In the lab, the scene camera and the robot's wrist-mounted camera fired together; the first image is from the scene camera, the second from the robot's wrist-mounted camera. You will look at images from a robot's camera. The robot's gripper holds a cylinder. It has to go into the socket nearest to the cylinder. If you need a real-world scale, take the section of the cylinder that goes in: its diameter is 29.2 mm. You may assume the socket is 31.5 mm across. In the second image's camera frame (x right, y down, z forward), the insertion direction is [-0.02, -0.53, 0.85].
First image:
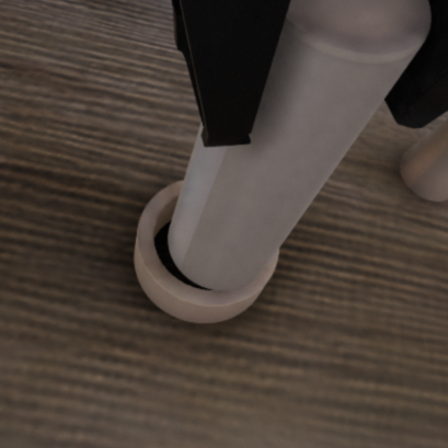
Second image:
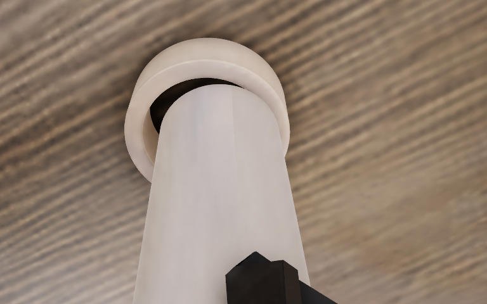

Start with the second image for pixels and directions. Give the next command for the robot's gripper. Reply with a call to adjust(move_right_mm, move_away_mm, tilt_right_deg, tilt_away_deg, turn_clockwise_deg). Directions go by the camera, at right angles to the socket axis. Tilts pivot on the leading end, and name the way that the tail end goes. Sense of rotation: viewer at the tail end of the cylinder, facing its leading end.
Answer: adjust(-3.0, 0.3, -1, 1, 0)
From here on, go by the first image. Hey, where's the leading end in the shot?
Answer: (219, 242)
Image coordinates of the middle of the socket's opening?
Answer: (210, 236)
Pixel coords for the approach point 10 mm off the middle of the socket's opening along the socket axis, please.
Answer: (217, 219)
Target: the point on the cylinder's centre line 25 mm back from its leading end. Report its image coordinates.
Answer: (241, 197)
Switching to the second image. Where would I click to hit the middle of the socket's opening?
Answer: (207, 137)
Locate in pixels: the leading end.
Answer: (219, 138)
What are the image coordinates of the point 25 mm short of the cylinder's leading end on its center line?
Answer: (220, 197)
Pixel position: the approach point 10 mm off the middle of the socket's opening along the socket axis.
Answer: (205, 159)
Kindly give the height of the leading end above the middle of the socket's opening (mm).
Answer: 0.5
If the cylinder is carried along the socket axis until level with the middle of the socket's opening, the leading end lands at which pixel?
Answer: (219, 137)
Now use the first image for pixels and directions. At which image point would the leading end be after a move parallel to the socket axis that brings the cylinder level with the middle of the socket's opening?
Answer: (219, 242)
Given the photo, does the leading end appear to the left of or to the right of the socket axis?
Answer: Right
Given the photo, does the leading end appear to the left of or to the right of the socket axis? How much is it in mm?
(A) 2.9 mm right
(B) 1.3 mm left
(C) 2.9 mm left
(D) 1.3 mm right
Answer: A
